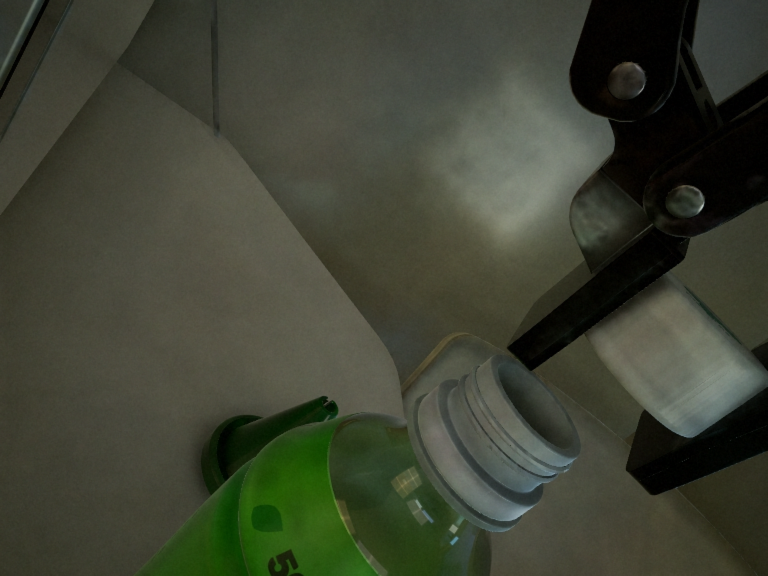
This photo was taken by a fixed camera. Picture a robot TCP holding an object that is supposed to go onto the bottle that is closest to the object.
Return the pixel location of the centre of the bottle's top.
(536, 402)
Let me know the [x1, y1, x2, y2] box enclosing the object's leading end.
[575, 313, 691, 441]
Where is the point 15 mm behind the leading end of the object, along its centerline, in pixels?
(699, 321)
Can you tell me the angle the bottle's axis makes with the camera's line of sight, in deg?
70°
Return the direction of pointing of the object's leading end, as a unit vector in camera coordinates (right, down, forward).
[-0.64, 0.66, 0.38]
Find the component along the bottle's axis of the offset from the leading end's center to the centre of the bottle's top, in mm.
18 mm
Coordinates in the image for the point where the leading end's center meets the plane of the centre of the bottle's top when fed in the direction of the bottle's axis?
(561, 426)
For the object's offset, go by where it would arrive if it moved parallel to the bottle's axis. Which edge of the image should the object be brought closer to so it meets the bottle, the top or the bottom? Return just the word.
top
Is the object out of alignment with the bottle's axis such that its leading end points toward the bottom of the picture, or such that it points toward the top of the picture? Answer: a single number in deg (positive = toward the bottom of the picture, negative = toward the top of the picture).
0
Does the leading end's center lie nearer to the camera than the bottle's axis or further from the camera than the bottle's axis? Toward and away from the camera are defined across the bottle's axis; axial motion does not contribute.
further
